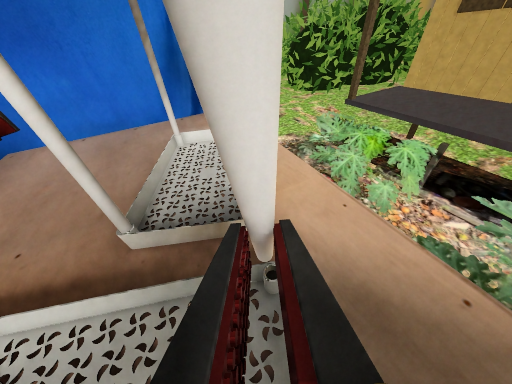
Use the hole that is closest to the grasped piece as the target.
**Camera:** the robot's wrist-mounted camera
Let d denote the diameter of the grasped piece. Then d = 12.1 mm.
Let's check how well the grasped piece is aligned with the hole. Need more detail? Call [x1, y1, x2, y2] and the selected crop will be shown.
[220, 200, 320, 300]
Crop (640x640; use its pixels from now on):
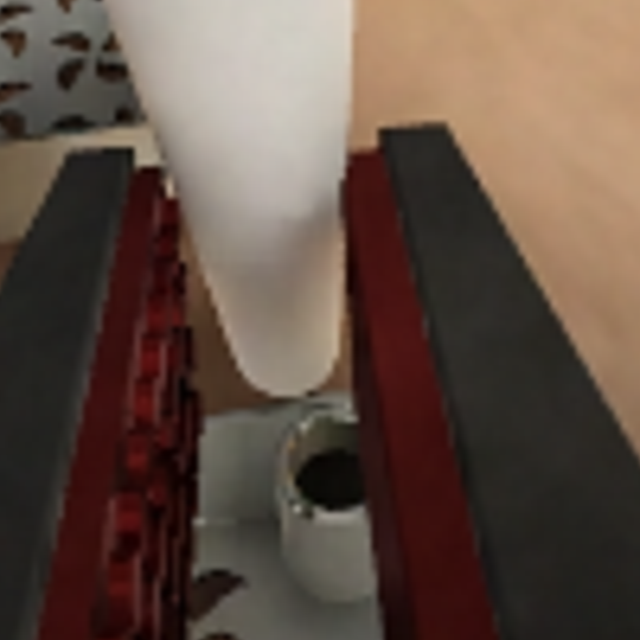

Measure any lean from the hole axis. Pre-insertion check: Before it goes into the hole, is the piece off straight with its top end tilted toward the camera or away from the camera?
Its top end is tilted 21° toward the camera.

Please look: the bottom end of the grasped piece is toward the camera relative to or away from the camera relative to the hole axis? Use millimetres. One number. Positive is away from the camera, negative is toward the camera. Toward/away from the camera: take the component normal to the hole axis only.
-1
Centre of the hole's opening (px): (335, 461)
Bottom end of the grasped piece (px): (285, 341)
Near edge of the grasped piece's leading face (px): (288, 397)
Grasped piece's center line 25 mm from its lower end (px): (277, 291)
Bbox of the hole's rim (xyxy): [289, 417, 383, 508]
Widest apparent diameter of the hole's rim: 95 px
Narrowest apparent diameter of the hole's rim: 90 px
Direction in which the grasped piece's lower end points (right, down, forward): [0.07, 0.48, 0.87]
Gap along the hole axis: 30 mm
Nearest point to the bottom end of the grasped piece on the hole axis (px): (331, 334)
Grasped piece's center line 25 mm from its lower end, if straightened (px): (274, 206)
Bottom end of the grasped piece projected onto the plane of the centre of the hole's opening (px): (296, 468)
